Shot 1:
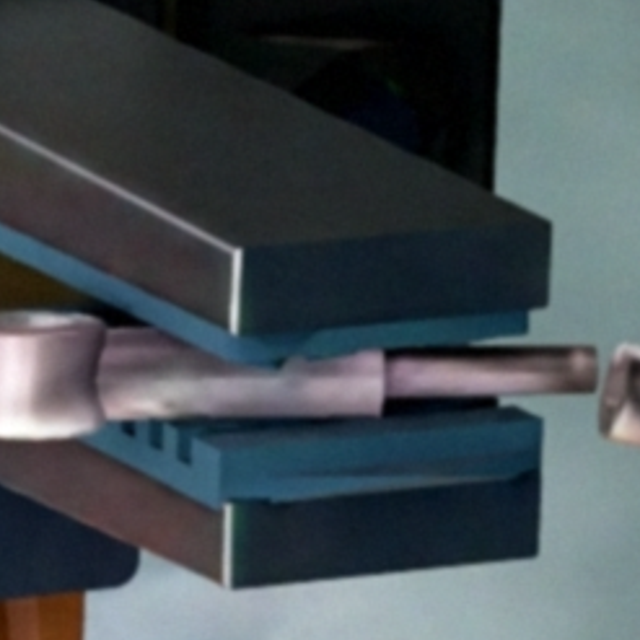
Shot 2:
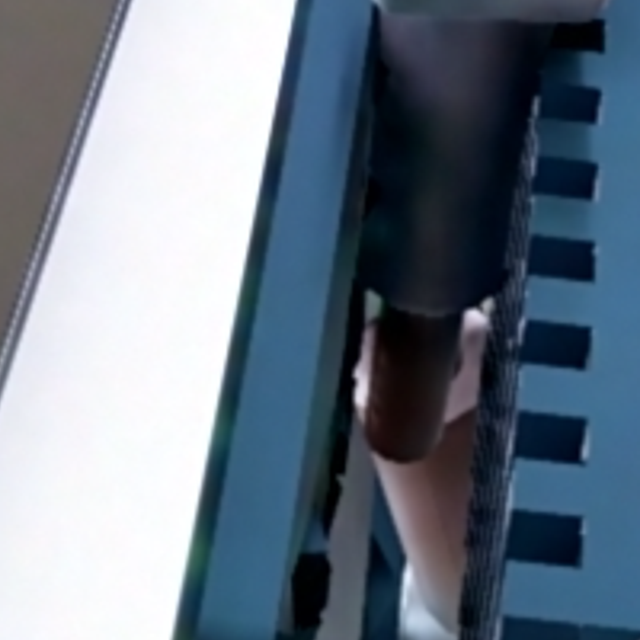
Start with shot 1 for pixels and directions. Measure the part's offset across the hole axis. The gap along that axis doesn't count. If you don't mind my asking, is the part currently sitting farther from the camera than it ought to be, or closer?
farther

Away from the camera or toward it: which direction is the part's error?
Away from the camera.

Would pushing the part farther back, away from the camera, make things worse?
Yes

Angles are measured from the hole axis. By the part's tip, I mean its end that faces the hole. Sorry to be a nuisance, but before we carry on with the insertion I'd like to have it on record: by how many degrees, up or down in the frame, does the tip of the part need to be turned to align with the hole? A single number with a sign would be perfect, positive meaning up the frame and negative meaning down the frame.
-10.8°

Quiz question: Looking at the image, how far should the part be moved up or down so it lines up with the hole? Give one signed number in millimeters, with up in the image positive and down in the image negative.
-1.2 mm

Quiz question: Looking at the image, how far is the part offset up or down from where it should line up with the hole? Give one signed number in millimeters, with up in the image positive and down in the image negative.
+1.2 mm

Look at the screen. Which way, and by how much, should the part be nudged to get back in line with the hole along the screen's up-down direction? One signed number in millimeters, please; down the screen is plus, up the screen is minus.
+1.2 mm

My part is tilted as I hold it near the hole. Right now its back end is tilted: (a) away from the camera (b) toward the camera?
a

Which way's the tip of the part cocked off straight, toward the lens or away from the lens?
Toward
